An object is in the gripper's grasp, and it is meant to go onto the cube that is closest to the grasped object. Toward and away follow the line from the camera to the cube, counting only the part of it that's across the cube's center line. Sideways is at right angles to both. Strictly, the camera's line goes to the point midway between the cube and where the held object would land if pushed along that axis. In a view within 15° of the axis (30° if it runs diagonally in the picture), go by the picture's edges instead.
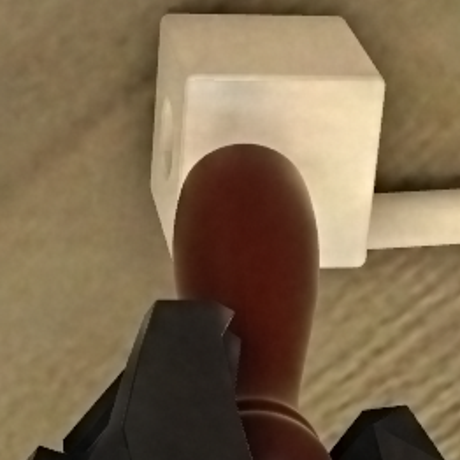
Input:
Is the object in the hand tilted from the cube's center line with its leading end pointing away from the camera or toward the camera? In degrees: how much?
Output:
1° toward
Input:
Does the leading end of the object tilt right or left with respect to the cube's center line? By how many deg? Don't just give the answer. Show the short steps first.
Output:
Leading end at x=244, y=196
50 mm back along its center line: x=251, y=417
If it were straight, that would be at x=320, y=388
The difference has a component of 75.0 px left
At about 8.89 px/mm, that's 75.0 / 8.89 = 8.4 mm
Its tail end leans asin(8.4 / 50) = 10° that way, so its leading end points right
Final answer: 10° right
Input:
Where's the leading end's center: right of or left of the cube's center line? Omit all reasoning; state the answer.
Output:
left
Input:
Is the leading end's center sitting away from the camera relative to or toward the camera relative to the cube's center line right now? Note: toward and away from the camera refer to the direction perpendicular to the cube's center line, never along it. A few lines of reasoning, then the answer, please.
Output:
Leading end at x=244, y=196, cube at x=280, y=179
Gap along the axis ≈ 11.4 mm
Pushed straight on, it lands at x=230, y=161
Its miss has a component of 35.4 px toward the camera
Scale that way ≈ 6.25 px/mm
Offset = 35.4 / 6.25 = 5.7 mm
Final answer: toward
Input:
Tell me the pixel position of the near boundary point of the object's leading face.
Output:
x=221, y=143
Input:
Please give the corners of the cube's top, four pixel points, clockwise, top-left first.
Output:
x=187, y=81, x=388, y=82, x=366, y=270, x=173, y=273
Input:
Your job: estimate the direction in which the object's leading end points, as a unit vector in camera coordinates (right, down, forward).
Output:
[-0.03, -0.48, 0.87]
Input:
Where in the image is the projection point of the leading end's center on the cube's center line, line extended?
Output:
x=295, y=214
